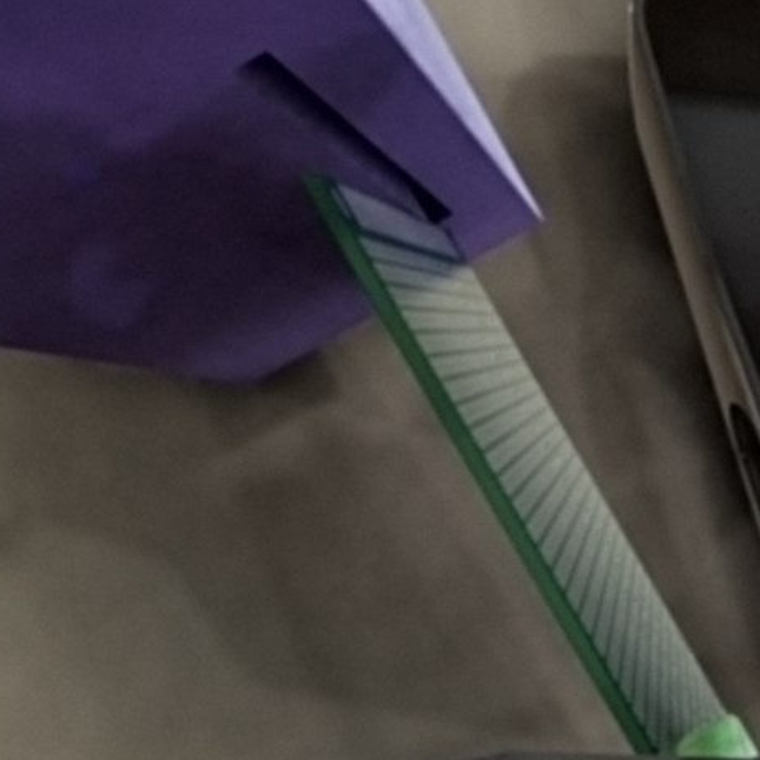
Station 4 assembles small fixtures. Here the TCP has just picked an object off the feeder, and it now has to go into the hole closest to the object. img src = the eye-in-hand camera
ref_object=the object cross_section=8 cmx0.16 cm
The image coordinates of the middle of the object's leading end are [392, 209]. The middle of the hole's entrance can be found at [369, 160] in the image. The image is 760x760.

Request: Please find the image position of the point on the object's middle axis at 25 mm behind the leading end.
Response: [499, 395]
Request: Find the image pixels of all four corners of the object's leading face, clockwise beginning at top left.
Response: [299, 177], [315, 169], [449, 229], [439, 234]
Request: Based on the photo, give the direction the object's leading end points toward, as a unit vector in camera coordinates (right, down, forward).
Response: [-0.49, -0.87, -0.11]
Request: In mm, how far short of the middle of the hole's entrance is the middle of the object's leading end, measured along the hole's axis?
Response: 4.5 mm
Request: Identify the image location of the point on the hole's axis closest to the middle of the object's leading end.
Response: [389, 195]
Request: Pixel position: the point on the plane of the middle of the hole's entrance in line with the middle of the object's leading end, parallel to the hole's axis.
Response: [373, 176]
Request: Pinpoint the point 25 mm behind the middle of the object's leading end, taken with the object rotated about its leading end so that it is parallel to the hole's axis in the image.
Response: [495, 395]
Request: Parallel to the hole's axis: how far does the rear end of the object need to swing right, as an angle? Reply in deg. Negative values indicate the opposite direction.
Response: -1
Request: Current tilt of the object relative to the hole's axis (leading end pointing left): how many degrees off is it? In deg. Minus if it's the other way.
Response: 1
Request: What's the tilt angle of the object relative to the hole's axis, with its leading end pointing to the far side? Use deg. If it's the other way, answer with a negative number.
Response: -6
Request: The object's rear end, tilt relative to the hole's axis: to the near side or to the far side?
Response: far side
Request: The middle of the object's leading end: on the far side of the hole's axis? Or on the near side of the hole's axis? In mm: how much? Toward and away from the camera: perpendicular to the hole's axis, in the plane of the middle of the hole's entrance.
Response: far side, 6.1 mm
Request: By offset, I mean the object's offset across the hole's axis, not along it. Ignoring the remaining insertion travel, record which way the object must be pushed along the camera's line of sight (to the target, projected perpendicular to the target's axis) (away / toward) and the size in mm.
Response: Toward, 6.1 mm
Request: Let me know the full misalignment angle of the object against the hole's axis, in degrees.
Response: 6°
